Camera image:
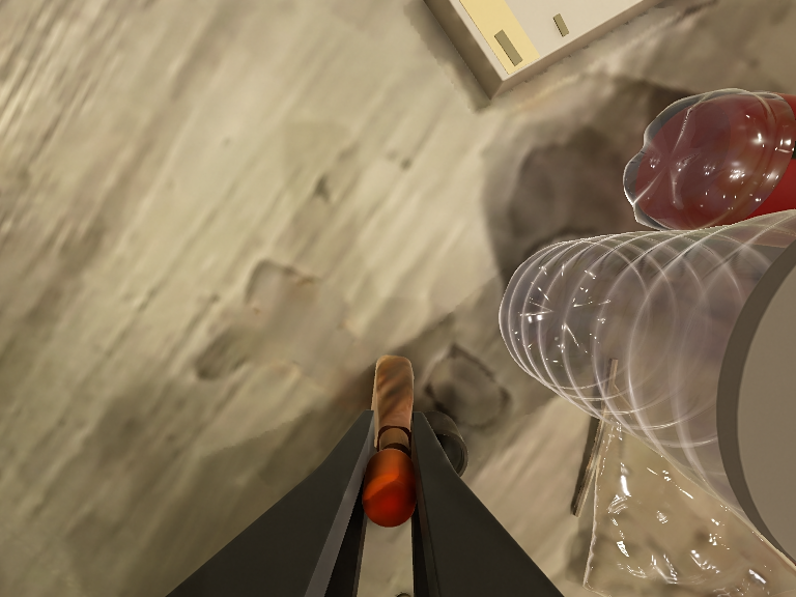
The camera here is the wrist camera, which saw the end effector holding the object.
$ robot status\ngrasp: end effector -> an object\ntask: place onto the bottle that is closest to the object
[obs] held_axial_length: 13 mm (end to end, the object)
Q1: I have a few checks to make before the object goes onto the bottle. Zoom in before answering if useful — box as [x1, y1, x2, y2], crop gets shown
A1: [330, 390, 490, 550]
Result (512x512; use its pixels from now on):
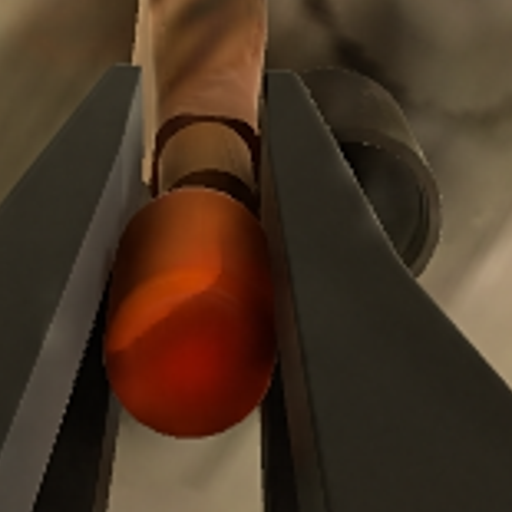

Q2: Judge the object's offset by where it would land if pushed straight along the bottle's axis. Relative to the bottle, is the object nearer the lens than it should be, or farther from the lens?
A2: Nearer

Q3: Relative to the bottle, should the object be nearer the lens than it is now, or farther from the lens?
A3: Farther

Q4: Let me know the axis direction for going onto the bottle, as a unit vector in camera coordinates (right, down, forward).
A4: [-0.05, -0.08, 1.00]

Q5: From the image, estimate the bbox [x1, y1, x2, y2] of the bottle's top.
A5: [157, 168, 259, 266]

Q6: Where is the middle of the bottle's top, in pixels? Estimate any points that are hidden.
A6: [208, 218]

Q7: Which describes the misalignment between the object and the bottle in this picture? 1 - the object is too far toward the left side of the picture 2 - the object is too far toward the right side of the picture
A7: 1

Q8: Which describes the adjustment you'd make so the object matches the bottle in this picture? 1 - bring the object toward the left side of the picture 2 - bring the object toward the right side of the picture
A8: 2

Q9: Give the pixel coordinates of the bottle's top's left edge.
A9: [157, 222]

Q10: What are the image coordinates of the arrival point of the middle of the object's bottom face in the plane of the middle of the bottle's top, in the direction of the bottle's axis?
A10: [191, 184]

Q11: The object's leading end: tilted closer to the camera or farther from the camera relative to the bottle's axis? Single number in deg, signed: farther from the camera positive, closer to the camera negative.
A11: 3

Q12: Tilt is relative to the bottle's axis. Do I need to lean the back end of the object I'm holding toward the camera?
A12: No.

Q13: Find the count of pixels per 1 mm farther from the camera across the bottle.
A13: 10.5

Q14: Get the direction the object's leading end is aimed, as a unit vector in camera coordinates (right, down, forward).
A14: [0.00, -0.02, 1.00]

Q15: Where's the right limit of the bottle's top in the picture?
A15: [260, 214]

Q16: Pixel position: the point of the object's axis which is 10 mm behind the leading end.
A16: [190, 332]

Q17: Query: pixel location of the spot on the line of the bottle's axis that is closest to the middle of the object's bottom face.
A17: [214, 296]
